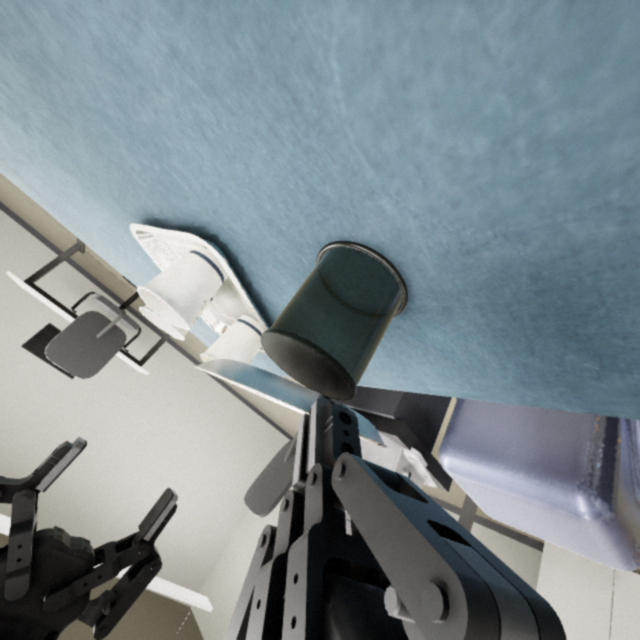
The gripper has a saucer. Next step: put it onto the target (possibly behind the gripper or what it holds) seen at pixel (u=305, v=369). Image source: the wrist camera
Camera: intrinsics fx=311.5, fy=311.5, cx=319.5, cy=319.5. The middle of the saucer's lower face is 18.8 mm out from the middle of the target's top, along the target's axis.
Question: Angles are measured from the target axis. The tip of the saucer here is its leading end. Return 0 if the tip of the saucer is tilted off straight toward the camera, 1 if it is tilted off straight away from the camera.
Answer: 0

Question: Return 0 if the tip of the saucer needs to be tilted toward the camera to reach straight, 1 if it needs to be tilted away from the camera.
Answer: 1

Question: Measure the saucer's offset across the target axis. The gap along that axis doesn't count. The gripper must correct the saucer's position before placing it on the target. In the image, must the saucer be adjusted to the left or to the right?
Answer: To the left

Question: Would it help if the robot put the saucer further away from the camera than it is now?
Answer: Yes

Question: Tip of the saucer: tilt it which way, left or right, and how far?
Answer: 10° to the right

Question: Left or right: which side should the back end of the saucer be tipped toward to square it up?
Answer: Left

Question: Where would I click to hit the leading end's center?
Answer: [297, 389]

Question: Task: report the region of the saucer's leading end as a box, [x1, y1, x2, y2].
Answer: [226, 356, 368, 419]

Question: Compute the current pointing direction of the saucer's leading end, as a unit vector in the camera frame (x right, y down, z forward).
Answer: [0.38, -0.88, 0.29]

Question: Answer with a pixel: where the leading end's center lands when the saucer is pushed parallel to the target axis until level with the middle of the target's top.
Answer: [310, 368]

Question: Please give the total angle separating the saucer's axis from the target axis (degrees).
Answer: 14
